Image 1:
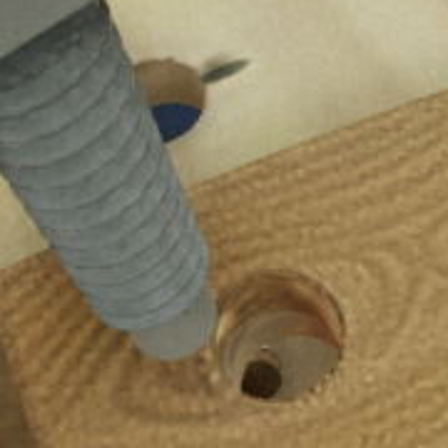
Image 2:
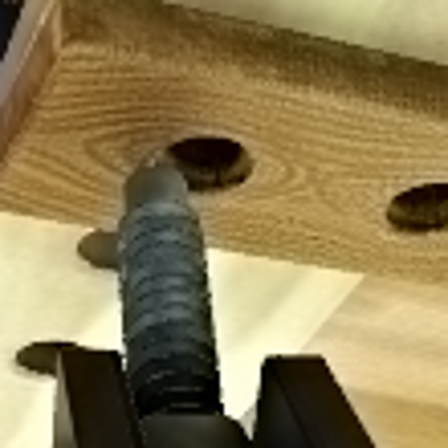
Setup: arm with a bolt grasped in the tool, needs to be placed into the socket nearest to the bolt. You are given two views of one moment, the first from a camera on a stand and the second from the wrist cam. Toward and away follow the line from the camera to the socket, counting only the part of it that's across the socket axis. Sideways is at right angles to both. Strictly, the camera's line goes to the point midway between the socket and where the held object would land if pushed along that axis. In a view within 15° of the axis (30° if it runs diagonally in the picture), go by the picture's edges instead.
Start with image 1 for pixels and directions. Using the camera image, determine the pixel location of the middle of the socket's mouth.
(274, 334)
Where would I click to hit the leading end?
(175, 323)
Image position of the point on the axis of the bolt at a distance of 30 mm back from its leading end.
(58, 106)
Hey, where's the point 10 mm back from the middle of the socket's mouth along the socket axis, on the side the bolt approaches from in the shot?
(265, 295)
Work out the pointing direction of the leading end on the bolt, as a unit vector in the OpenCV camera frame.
[0.09, 0.40, 0.91]
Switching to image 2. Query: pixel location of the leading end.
(154, 184)
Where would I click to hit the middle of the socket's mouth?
(203, 166)
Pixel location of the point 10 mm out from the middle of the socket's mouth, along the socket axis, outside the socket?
(207, 229)
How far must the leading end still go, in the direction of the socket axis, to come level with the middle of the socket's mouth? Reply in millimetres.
6.3 mm
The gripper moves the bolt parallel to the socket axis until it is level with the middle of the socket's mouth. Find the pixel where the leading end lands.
(152, 145)
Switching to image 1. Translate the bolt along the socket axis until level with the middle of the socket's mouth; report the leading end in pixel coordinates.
(187, 345)
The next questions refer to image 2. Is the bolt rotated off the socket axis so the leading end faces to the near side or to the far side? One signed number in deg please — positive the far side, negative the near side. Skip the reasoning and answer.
9.6
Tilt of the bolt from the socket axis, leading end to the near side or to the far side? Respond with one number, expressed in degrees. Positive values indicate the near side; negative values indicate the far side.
-9.6
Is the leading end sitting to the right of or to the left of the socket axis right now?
left
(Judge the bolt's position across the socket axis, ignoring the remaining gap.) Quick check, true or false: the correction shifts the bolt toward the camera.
False
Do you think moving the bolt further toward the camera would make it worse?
Yes
